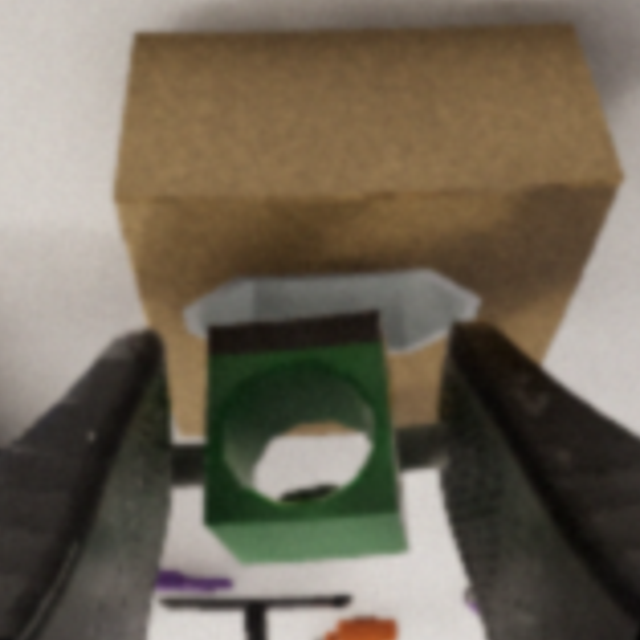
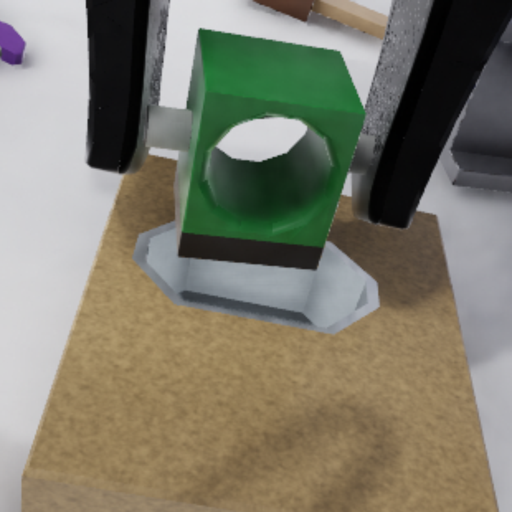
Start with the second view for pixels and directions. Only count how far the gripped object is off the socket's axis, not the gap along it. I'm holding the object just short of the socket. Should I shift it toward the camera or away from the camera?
I should shift it toward the camera.

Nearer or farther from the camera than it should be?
farther

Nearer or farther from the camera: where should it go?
nearer

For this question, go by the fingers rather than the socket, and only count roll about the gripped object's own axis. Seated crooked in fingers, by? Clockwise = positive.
-9°

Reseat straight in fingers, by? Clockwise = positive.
+9°

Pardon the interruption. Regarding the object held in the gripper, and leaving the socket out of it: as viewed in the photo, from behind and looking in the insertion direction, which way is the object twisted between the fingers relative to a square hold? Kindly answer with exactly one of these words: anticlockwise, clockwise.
anticlockwise

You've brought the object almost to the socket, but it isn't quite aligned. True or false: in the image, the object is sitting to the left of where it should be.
True
